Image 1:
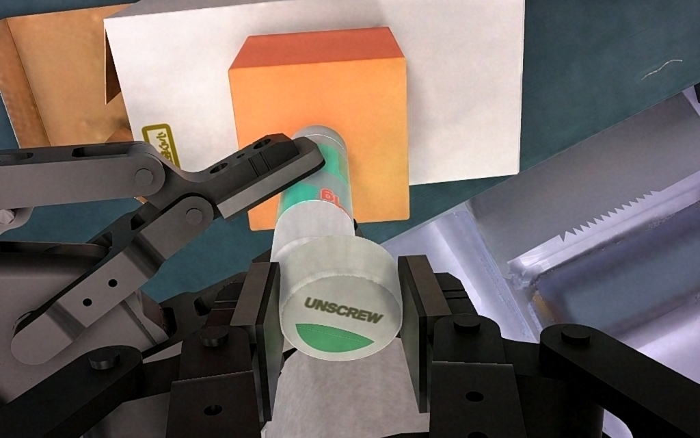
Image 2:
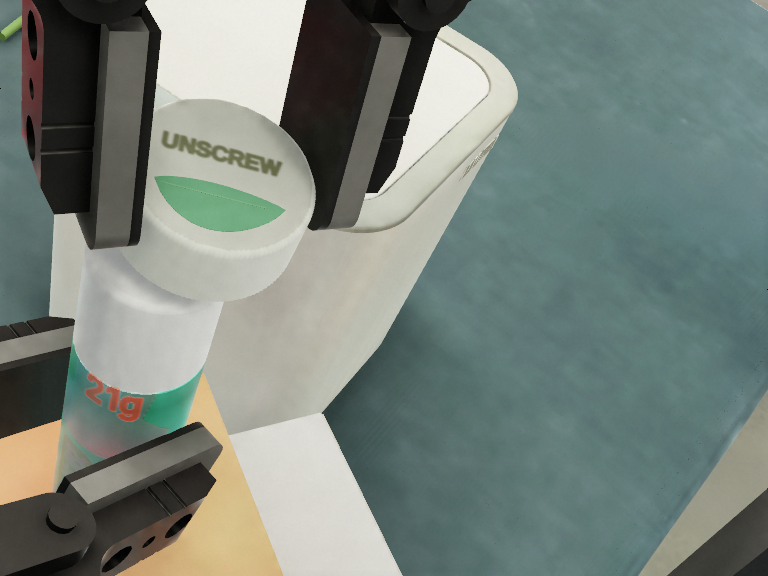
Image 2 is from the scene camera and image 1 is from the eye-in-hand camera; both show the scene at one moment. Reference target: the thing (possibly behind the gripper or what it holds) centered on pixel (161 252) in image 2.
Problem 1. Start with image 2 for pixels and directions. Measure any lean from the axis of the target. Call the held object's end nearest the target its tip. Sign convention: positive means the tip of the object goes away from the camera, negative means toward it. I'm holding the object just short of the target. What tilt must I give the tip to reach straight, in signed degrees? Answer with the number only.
-9
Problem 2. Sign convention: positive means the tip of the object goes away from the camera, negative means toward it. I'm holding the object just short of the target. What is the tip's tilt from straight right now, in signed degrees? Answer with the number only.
9
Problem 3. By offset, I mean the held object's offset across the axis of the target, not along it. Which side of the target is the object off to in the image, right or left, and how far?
Right, 5.7 mm
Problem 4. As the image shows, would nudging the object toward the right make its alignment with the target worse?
Yes
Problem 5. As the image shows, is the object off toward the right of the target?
Yes
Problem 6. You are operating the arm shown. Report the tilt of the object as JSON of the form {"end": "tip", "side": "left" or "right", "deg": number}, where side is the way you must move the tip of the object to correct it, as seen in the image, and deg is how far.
{"end": "tip", "side": "right", "deg": 5}
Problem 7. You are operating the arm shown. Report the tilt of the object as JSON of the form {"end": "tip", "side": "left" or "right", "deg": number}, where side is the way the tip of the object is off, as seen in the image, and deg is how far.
{"end": "tip", "side": "left", "deg": 5}
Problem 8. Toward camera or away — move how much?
4.6 mm toward the camera.
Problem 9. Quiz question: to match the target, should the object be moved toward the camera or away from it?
Toward it
